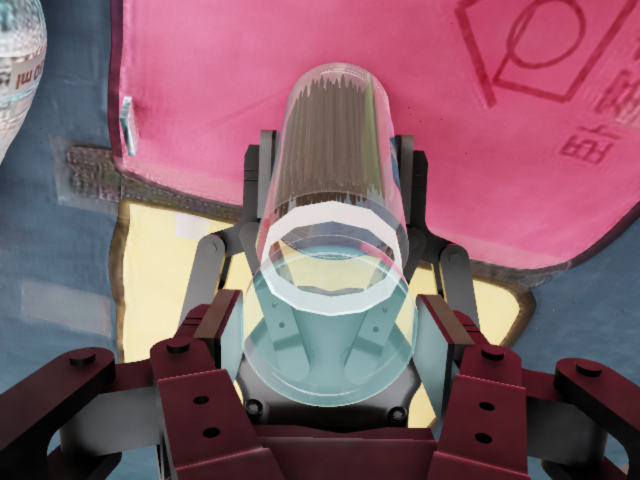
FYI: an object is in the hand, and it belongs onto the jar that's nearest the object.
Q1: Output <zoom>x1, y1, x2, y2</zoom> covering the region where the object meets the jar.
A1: <zoom>210, 170, 510, 470</zoom>
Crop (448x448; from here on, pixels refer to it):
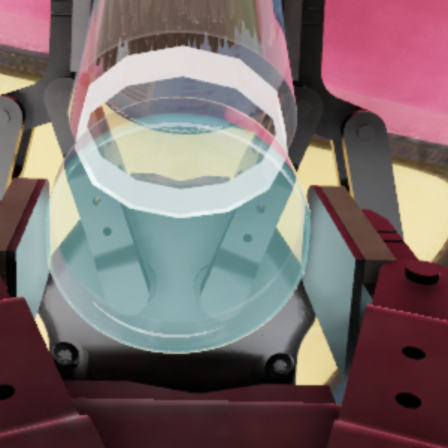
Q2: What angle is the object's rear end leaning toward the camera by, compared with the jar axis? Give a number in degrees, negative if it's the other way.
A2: +24.1
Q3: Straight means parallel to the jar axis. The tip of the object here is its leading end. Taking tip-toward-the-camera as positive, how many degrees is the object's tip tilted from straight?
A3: -24.1 degrees
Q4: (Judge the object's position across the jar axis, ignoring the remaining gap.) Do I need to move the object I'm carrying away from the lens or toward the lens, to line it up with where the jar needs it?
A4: I need to move it toward the lens.
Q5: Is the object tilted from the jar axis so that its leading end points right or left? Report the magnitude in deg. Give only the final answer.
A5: Left, 2.4°
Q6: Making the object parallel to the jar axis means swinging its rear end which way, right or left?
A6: Left
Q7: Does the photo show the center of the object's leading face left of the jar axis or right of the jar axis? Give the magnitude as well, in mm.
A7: Left, 0.3 mm
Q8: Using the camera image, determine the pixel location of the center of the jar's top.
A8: (180, 152)
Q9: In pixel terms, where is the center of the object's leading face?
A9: (176, 215)
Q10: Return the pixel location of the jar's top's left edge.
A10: (75, 147)
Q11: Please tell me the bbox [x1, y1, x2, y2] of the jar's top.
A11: [76, 72, 285, 217]
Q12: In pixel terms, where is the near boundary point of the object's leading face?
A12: (179, 95)
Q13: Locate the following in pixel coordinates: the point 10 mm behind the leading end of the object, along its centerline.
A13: (177, 237)
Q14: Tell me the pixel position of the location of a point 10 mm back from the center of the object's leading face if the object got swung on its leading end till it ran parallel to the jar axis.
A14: (174, 253)
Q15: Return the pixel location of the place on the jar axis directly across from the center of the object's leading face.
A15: (178, 202)
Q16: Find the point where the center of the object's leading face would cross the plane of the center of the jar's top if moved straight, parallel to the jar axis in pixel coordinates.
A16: (178, 164)
